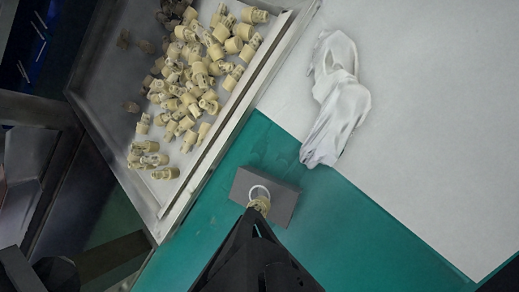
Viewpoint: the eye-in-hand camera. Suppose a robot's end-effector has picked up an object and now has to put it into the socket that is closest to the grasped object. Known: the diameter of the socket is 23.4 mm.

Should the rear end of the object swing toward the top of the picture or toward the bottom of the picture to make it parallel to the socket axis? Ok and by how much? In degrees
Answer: Up, 3°
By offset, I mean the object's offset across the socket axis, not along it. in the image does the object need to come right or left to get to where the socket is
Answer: left
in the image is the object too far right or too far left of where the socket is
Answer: too far right
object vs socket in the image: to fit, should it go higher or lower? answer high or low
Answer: high
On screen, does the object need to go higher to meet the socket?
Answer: Yes
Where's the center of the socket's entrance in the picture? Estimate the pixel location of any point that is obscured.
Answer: (259, 196)
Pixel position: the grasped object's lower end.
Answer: (262, 204)
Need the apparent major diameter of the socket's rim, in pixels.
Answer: 20 px
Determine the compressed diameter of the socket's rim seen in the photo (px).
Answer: 17 px
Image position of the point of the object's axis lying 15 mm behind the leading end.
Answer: (257, 209)
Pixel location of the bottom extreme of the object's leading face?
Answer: (262, 213)
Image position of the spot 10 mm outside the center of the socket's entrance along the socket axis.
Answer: (256, 198)
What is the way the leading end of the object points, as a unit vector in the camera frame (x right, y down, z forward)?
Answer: [0.31, 0.00, 0.95]
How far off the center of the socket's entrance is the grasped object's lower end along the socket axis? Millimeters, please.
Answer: Hard to tell at this size: about 0 to 16 mm. A closer look would help.
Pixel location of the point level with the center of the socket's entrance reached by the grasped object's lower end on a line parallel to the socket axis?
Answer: (265, 201)
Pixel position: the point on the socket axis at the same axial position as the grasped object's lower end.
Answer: (255, 198)
